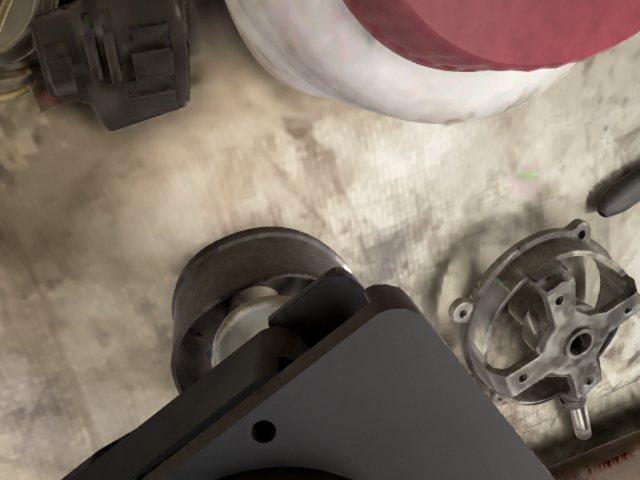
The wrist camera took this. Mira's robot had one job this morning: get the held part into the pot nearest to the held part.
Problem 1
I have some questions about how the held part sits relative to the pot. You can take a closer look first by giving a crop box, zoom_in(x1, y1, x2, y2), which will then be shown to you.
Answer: zoom_in(140, 130, 490, 480)
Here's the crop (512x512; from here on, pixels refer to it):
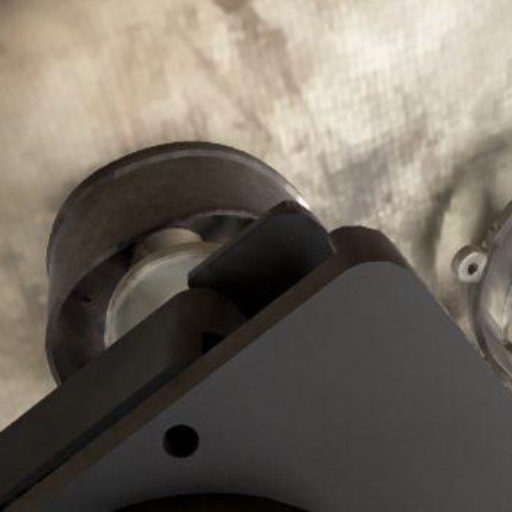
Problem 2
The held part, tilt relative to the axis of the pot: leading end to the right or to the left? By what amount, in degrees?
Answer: 9° right
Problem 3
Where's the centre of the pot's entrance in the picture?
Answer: (198, 346)
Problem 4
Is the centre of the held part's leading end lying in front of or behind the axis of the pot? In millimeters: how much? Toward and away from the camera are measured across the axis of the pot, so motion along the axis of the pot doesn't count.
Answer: 9.0 mm in front
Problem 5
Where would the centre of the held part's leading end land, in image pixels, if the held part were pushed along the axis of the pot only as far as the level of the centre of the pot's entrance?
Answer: (193, 315)
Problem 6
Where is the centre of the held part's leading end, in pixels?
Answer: (197, 324)
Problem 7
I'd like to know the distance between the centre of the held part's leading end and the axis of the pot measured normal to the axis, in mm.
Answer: 9.1
